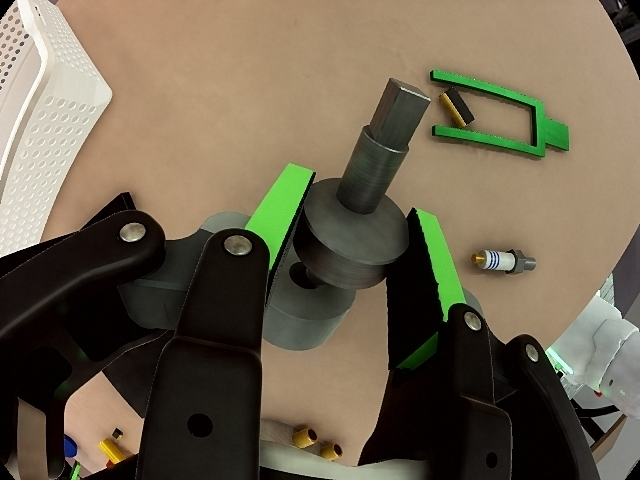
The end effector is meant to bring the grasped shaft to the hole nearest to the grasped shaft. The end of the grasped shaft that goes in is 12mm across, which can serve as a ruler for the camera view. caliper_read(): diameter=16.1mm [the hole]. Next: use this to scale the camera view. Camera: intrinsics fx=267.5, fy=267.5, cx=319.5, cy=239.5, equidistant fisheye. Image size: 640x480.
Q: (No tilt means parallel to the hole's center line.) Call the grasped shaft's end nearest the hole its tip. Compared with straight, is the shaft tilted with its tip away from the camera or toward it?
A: It's tilted with its tip away from the camera.

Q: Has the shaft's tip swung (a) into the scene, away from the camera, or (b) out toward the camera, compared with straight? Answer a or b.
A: a

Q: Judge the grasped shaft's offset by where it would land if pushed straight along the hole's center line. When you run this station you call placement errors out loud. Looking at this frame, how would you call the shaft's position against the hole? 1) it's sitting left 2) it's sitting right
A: 2

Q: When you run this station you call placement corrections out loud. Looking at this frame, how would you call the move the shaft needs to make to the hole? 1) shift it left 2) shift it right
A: 1

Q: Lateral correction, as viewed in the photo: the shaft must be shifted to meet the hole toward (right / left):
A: Left
